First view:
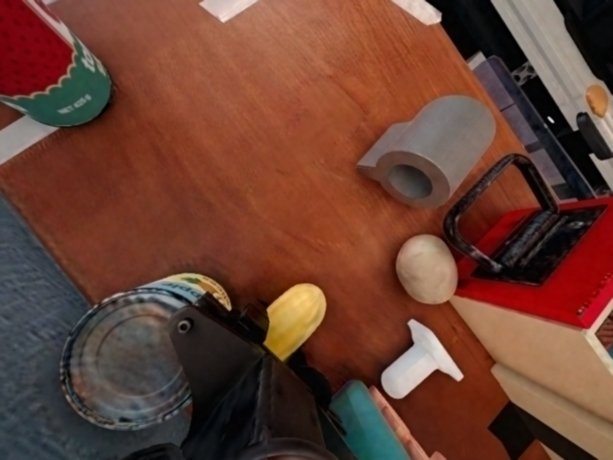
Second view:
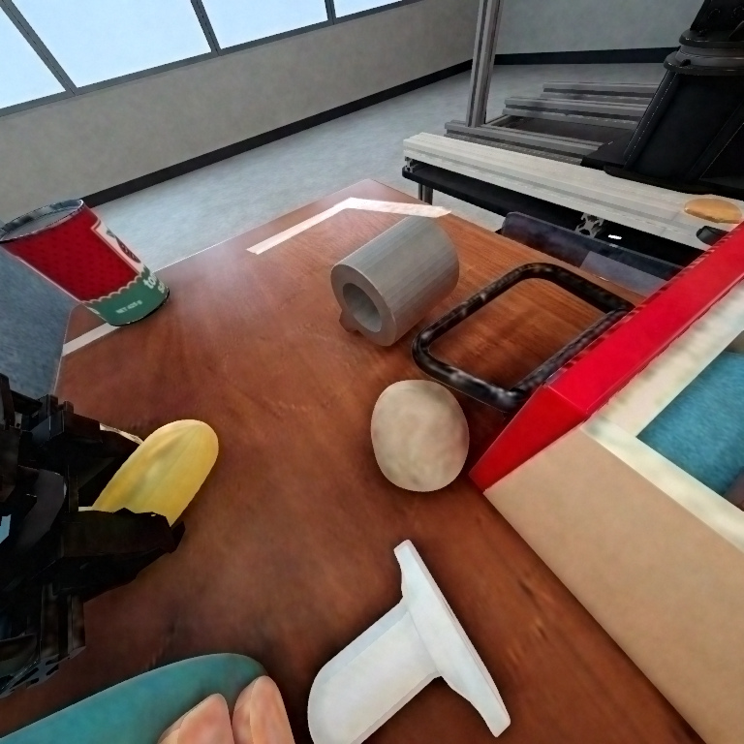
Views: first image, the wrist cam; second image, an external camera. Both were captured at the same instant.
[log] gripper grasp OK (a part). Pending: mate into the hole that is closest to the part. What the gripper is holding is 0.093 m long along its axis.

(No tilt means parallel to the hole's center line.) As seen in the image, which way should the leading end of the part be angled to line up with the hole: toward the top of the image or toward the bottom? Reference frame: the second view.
bottom
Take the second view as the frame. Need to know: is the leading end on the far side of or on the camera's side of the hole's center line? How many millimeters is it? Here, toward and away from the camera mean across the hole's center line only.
1.4 mm to the camera's side
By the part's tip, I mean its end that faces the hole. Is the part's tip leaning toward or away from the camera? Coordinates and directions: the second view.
It's leaning toward the camera.
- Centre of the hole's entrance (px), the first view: (408,182)
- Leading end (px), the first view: (320,290)
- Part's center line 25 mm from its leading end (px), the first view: (293,316)
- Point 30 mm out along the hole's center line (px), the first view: (383,213)
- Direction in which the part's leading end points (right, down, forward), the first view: [0.67, -0.71, -0.22]
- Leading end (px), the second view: (201,425)
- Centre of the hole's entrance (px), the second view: (361,308)
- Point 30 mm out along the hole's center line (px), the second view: (321,340)
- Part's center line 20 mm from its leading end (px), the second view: (175,460)
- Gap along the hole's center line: 96.9 mm
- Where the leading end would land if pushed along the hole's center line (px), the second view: (359,304)
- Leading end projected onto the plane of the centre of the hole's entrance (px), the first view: (410,180)
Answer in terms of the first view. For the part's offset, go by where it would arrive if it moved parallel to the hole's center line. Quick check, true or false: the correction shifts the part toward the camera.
False
